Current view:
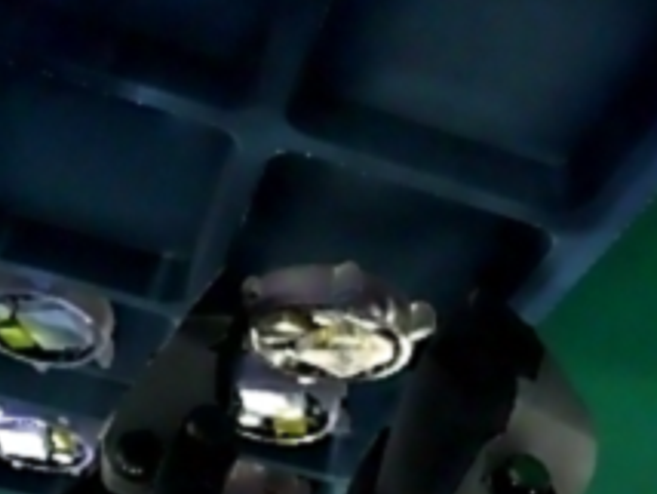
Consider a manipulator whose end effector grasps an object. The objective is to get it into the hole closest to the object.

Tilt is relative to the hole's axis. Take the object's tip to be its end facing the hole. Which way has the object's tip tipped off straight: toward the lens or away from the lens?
Toward the lens, by 7°.

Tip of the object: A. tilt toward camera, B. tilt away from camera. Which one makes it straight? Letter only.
B

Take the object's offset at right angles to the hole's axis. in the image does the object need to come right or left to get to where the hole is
right
